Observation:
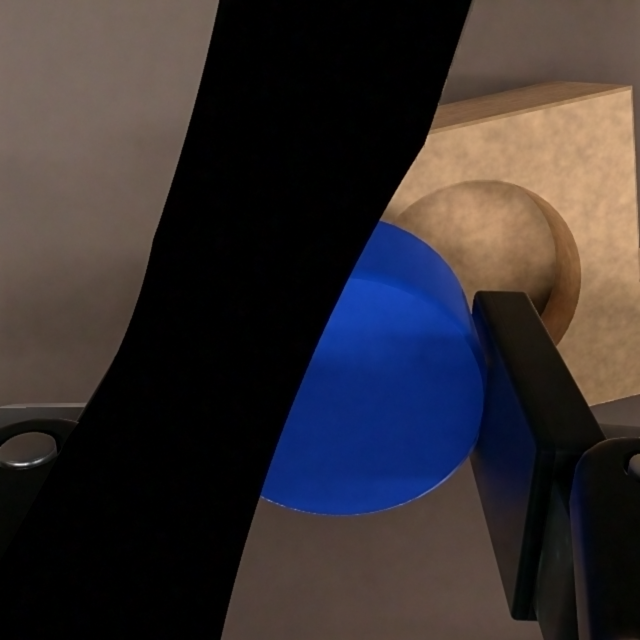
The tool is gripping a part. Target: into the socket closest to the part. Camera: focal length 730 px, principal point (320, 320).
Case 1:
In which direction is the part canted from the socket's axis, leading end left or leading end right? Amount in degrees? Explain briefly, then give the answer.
Leading end at (338, 338)
10 mm back along its center line: (338, 376)
If it were straight, that would be at (350, 365)
The difference has a component of 11.8 px left
At about 7.47 px/mm, that's 11.8 / 7.47 = 1.6 mm
Its back end leans asin(1.6 / 10) = 9° that way, so its leading end points right
Answer: 9° right
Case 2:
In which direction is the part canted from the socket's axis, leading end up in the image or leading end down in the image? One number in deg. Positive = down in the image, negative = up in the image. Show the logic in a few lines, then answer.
Leading end at (338, 338)
10 mm back along its center line: (338, 376)
If it were straight, that would be at (350, 365)
The difference has a component of 11.6 px down in the image
At about 6.94 px/mm, that's 11.6 / 6.94 = 1.7 mm
Its back end leans asin(1.7 / 10) = 10° that way, so its leading end points up in the image
Answer: -10
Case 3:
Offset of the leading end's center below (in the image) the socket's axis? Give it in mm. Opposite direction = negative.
0.4
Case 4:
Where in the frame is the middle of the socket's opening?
(473, 293)
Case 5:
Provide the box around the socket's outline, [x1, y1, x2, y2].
[361, 179, 580, 395]
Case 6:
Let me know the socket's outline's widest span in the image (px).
229
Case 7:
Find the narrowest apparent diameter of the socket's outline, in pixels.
204
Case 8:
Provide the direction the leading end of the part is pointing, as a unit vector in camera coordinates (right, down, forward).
[0.03, -0.49, 0.87]
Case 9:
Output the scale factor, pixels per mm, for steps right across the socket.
5.6
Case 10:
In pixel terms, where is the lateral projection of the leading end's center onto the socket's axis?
(511, 328)
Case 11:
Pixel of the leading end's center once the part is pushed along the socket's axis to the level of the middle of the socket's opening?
(323, 301)
